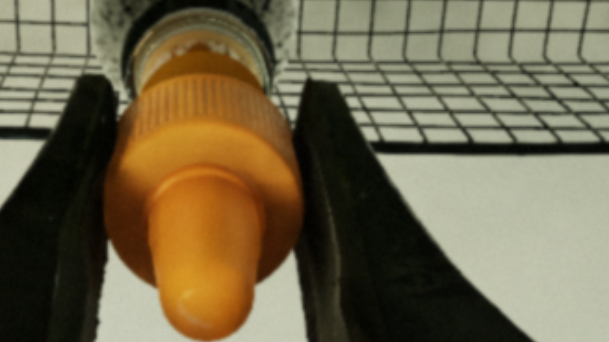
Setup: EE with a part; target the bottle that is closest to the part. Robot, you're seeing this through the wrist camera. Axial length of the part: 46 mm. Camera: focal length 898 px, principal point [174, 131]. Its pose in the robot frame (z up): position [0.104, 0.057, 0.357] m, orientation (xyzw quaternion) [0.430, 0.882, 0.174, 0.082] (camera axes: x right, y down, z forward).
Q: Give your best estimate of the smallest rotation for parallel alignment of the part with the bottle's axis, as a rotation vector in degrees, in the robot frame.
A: [0, 0, 0]

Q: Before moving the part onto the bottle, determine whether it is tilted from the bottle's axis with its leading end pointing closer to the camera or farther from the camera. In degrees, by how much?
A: 0.0 deg

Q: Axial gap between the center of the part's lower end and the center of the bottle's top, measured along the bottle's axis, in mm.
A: 26.6 mm

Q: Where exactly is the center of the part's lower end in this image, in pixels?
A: [201, 162]

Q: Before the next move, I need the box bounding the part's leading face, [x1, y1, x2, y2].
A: [107, 72, 296, 244]

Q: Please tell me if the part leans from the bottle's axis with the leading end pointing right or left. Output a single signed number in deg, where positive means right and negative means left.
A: 0.6

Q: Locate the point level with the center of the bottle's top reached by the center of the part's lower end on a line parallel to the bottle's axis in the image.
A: [197, 106]

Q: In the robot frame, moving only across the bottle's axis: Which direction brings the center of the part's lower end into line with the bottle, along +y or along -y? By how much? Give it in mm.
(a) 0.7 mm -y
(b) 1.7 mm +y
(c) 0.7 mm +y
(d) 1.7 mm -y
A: b

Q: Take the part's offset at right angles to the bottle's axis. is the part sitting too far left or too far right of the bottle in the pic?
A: too far left

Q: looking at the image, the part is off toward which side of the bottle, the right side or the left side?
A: the left side

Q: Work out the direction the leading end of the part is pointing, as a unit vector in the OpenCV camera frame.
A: [0.01, -0.38, 0.93]

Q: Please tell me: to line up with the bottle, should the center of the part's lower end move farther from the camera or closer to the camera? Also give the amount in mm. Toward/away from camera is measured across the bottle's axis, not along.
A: 1.6 mm farther

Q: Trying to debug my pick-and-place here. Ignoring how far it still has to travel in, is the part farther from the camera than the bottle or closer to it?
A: Closer

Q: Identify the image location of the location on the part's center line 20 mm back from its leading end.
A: [204, 218]

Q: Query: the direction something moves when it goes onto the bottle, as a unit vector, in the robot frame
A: [0.00, 0.00, -1.00]

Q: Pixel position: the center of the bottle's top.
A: [202, 113]
